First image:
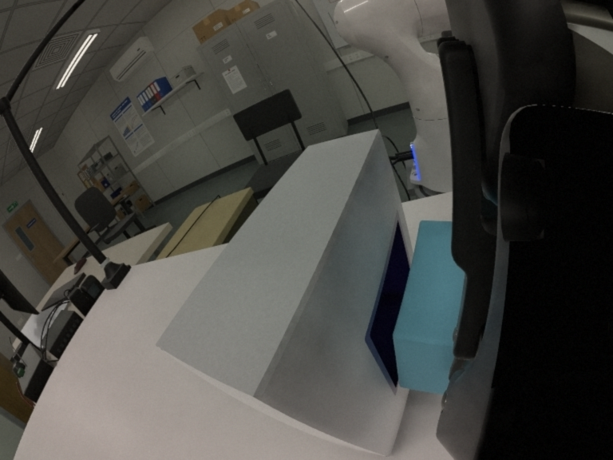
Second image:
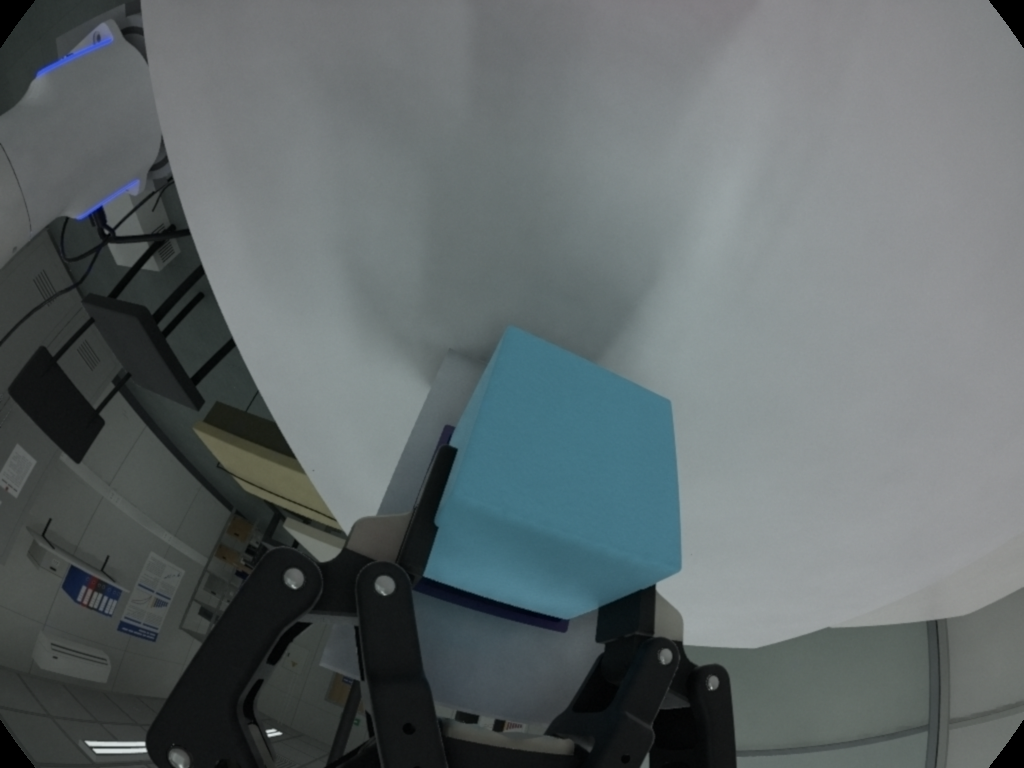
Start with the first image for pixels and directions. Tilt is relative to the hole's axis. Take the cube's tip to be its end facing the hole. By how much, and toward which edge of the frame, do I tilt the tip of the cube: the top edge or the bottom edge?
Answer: 5.7° toward the bottom edge

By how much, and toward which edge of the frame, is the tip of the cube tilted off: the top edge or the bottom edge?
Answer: 5.7° toward the top edge

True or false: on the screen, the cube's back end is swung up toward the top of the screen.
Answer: False

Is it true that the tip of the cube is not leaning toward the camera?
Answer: No

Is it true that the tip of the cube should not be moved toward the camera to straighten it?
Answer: Yes

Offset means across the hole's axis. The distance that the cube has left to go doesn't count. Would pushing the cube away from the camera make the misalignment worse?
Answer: No

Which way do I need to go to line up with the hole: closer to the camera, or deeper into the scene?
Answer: Deeper into the scene.

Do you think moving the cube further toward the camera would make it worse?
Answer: Yes
